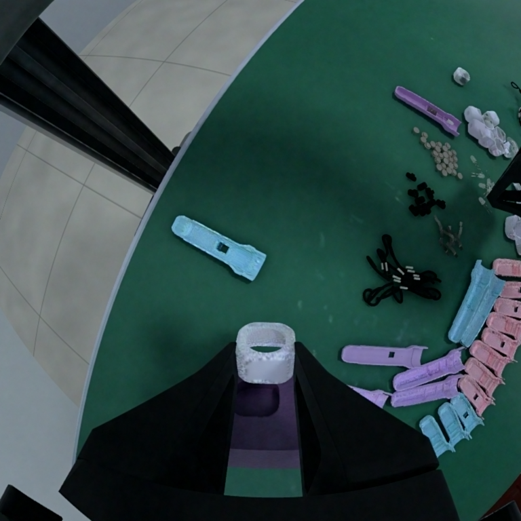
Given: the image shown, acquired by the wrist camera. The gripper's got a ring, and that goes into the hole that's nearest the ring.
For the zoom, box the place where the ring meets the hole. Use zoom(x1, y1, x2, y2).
zoom(140, 310, 320, 490)
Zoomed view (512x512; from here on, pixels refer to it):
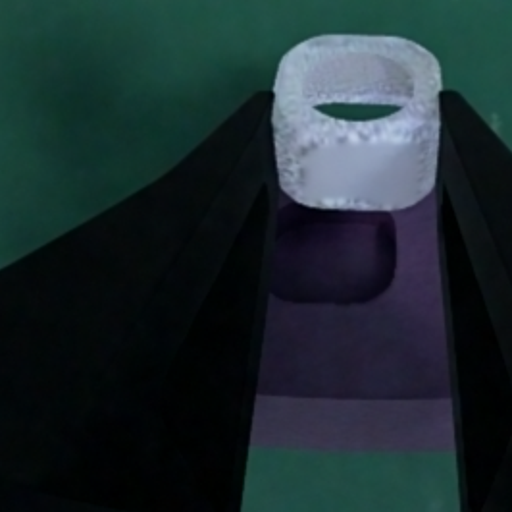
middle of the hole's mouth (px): (328, 248)
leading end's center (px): (357, 150)
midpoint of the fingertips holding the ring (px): (357, 121)
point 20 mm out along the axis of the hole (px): (319, 191)
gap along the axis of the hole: 41.8 mm
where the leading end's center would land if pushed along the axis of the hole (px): (370, 283)

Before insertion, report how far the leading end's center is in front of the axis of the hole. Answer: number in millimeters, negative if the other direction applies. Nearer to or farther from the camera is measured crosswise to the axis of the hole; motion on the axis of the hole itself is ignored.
+10.5

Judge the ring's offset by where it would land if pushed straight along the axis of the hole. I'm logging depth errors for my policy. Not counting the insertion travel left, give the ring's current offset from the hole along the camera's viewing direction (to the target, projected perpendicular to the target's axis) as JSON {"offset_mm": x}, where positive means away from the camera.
{"offset_mm": -10.5}

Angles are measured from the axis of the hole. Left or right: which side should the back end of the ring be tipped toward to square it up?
Left

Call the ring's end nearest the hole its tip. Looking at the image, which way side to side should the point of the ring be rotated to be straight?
Right

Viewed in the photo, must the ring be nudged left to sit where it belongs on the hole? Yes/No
Yes
